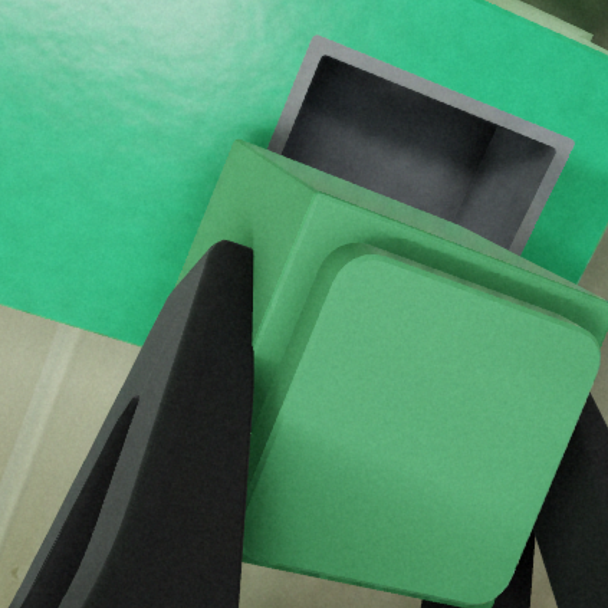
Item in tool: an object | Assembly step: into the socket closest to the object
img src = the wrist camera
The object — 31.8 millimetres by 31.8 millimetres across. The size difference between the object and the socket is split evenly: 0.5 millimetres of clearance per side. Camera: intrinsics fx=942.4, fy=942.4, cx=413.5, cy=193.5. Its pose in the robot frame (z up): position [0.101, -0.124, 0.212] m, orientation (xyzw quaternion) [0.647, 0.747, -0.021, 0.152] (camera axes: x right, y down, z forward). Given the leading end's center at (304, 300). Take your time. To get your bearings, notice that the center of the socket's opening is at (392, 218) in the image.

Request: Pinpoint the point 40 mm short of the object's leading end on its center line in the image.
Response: (417, 426)
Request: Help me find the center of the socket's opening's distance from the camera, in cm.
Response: 12.2 cm
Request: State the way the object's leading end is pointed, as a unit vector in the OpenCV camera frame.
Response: [-0.35, -0.17, 0.92]
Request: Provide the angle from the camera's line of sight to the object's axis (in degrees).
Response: 21°
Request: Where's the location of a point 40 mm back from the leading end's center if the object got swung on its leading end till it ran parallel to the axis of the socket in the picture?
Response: (326, 498)
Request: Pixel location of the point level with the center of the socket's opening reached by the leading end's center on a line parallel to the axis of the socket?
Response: (302, 283)
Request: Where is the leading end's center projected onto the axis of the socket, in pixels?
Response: (398, 232)
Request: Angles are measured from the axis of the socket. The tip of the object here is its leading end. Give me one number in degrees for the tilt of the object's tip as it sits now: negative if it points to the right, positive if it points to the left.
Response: +13°
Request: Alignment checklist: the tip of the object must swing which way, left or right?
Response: right
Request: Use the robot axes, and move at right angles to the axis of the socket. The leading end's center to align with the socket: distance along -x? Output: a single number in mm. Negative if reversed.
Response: 9.9
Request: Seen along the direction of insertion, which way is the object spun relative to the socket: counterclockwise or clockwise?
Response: It's spun clockwise.
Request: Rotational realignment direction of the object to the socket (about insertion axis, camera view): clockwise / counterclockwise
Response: counterclockwise
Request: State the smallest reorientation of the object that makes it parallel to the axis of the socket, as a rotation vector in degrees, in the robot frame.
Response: [10, 8, -5]
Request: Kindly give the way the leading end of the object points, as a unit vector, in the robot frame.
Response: [0.06, -0.57, -0.82]
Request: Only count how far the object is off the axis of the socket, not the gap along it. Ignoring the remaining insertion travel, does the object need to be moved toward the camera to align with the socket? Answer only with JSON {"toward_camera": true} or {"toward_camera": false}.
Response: {"toward_camera": true}
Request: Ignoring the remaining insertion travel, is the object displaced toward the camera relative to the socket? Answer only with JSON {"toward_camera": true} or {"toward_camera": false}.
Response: {"toward_camera": false}
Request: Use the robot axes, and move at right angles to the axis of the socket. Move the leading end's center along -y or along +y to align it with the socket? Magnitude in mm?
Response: +y, 10.1 mm
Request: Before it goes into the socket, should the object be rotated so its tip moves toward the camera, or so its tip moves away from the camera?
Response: It should be rotated so its tip moves toward the camera.
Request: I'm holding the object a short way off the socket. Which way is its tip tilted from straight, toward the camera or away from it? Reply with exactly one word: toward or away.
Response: away
